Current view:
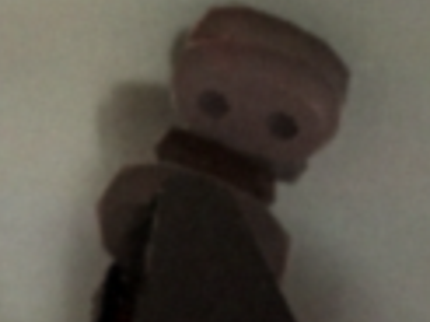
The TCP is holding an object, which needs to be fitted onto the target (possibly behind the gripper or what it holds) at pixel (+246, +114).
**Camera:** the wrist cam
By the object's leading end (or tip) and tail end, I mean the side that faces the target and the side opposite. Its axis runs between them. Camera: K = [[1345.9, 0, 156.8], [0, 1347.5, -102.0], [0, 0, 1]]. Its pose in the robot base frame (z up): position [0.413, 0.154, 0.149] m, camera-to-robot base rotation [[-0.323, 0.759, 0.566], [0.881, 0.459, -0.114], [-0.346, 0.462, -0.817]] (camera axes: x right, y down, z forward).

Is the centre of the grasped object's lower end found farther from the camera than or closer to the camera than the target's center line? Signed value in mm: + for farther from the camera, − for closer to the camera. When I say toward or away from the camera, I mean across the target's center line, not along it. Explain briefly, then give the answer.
Leading end at [200, 214], target at [246, 114]
Gap along the axis ≈ 18.6 mm
Pushed straight on, it lands at [248, 116]
Its miss has a component of 0.7 px farther from the camera
Scale that way ≈ 6.08 px/mm
Offset = 0.7 / 6.08 = 0.1 mm
Final answer: 0.1
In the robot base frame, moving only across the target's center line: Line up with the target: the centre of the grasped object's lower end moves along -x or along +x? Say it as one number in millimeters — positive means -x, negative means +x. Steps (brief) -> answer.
Move right ≈ -0.3 mm, along [-0.03, 1.00, 0.00]
Move farther from the camera ≈ -0.1 mm, along [1.00, 0.03, 0.00]
x: -0.3 × -0.03 + -0.1 × 1.0 = -0.1 mm
Final answer: 0.1
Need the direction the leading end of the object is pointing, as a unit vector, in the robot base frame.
[0.02, -0.05, -1.00]
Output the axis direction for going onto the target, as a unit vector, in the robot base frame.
[0.00, 0.00, -1.00]
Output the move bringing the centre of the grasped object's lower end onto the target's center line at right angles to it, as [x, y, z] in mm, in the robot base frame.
[-0.1, -0.3, 0.0]
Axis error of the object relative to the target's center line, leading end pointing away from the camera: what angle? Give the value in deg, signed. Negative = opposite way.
1
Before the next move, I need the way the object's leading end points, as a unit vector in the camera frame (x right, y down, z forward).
[0.29, -0.47, 0.83]
